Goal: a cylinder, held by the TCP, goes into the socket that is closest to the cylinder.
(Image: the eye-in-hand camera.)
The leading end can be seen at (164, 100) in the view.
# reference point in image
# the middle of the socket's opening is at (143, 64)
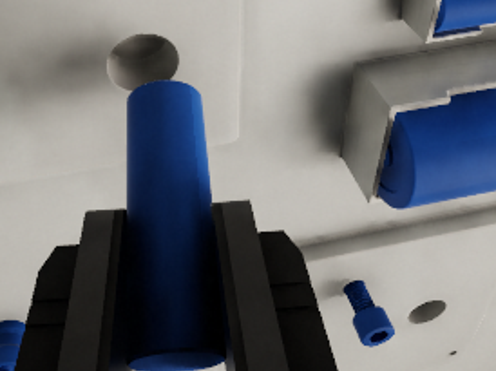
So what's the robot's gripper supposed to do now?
Tilt the cylinder's tail end 9° right and 14° towards the camera, pivoting on its leading end. Shift the cylinder 3 mm left. Then push it straight in.

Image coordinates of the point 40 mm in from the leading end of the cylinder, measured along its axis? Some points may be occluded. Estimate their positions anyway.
(173, 300)

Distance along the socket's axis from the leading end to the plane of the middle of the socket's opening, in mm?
14 mm

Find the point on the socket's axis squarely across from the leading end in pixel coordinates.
(152, 103)

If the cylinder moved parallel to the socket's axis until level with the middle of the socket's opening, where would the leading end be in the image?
(154, 61)

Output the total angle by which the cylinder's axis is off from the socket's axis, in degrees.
17°
